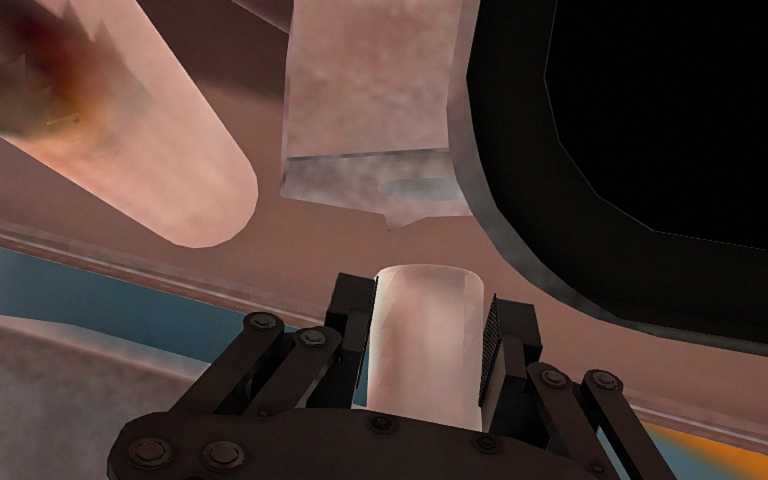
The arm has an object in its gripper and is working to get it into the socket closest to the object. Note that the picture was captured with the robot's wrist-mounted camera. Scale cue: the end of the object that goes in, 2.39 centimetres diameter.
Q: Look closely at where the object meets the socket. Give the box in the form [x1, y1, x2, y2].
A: [240, 80, 640, 480]
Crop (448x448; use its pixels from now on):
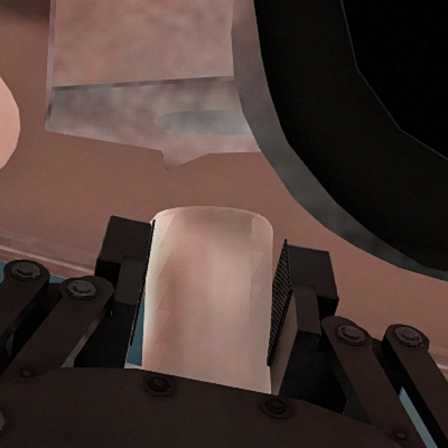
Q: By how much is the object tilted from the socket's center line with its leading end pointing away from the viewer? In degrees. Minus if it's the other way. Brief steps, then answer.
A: If it were straight, the object would be seen about 84° from end-on
It's seen about 77° from end-on
Its back end leans 84 - 77 = 7° toward the viewer, so its leading end points away from the viewer
Answer: +7
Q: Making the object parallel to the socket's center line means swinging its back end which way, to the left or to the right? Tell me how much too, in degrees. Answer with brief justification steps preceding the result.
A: Leading end at (210, 219)
30 mm back along its center line: (205, 376)
If it were straight, that would be at (206, 376)
The difference has a component of 1.7 px to the left
At about 5.32 px/mm, that's 1.7 / 5.32 = 0.3 mm
Its back end leans asin(0.3 / 30) = 1° that way, so its leading end points to the right
Answer: right, 1°
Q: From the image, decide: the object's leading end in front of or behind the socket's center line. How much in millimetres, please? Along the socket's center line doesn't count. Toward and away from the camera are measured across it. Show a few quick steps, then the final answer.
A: Leading end at (210, 219), socket at (216, 123)
Gap along the axis ≈ 19.1 mm
Pushed straight in, it lands at (213, 123)
Its miss has a component of 0.1 px away from the viewer
Scale that way ≈ 1.02 px/mm
Offset = 0.1 / 1.02 = 0.1 mm
Answer: behind, 0.1 mm
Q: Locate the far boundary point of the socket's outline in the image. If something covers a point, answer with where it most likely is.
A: (216, 135)
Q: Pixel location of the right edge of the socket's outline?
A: (280, 124)
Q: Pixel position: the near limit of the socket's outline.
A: (217, 109)
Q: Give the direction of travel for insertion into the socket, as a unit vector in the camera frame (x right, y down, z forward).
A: [0.03, -0.99, 0.14]
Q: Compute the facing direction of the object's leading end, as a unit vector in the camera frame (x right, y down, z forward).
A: [0.05, -0.96, 0.26]
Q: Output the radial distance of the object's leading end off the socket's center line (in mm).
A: 0.7 mm
